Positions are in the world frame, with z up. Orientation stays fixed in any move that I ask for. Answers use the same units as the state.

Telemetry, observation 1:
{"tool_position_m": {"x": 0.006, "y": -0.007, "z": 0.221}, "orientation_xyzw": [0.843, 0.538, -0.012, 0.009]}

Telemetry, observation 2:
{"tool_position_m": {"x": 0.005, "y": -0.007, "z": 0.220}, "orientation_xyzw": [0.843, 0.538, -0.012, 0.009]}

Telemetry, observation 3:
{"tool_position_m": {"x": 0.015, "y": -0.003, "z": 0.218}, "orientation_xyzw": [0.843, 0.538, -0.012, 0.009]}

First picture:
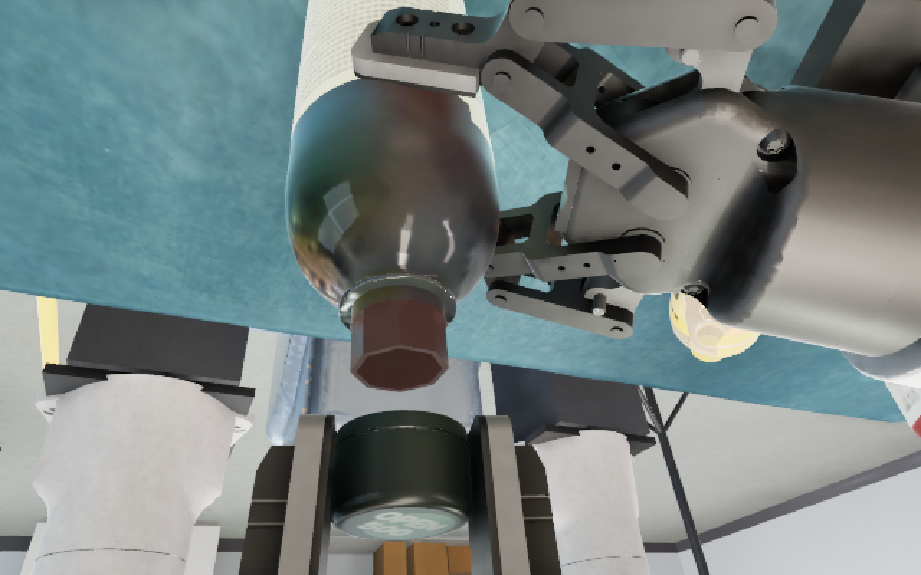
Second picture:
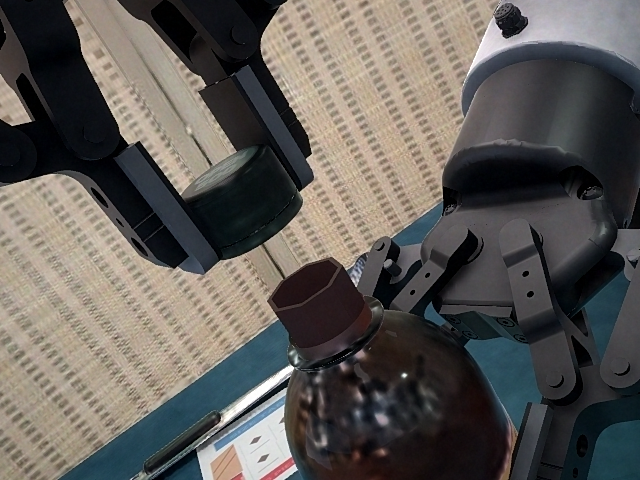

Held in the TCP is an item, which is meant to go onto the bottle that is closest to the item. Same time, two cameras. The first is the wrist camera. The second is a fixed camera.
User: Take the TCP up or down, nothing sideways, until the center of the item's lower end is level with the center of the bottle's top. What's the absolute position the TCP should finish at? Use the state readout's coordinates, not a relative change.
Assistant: {"x": 0.015, "y": -0.003, "z": 0.198}

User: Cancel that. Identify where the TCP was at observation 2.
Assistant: {"x": 0.005, "y": -0.007, "z": 0.220}

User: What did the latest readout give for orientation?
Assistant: [0.843, 0.538, -0.012, 0.009]
